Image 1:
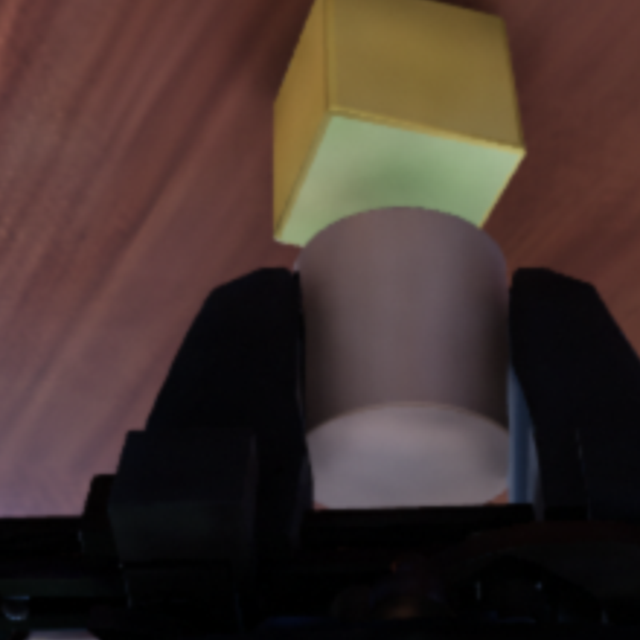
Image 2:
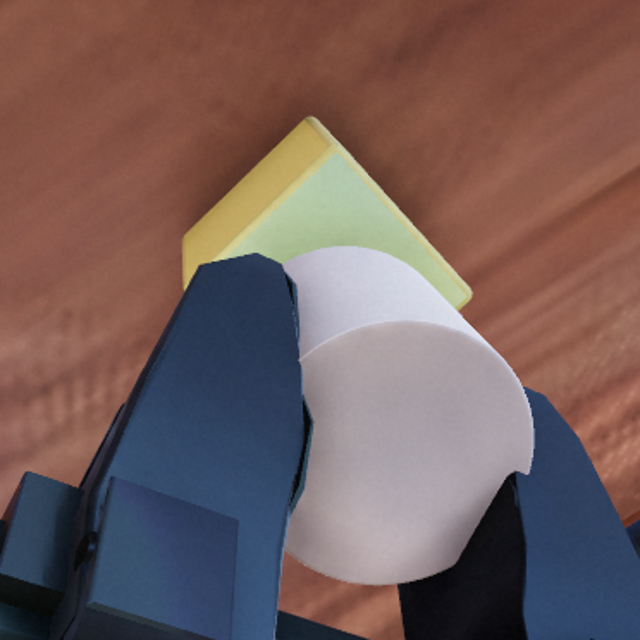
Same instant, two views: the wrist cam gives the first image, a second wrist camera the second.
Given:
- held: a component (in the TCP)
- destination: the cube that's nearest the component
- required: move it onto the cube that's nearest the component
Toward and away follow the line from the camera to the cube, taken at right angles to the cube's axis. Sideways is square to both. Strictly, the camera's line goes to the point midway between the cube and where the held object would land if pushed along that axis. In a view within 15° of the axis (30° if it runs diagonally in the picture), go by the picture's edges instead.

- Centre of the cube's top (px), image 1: [396, 198]
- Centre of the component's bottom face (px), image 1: [399, 274]
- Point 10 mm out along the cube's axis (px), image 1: [400, 250]
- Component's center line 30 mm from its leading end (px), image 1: [405, 466]
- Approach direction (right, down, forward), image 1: [-0.09, -0.83, 0.55]
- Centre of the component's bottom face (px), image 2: [339, 360]
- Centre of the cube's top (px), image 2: [331, 293]
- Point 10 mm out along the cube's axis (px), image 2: [341, 315]
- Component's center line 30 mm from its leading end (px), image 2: [394, 459]
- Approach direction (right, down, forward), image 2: [-0.12, -0.38, 0.92]
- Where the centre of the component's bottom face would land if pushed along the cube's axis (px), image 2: [321, 318]
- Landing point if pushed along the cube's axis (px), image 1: [393, 181]

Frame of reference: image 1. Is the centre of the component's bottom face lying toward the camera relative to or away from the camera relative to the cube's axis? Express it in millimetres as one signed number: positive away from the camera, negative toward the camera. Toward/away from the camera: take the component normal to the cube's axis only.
-3.7

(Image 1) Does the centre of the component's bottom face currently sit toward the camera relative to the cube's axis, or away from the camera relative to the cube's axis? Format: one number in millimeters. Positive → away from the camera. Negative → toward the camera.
-3.7

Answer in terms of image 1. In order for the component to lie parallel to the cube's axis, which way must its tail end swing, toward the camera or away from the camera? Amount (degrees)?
Toward, 1°

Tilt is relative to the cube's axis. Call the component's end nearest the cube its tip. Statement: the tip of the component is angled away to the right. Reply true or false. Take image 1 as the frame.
true

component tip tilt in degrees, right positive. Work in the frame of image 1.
2

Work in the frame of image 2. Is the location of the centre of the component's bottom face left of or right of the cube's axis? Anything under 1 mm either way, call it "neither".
Left

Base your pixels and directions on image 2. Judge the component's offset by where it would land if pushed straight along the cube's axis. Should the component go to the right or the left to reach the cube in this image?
The right
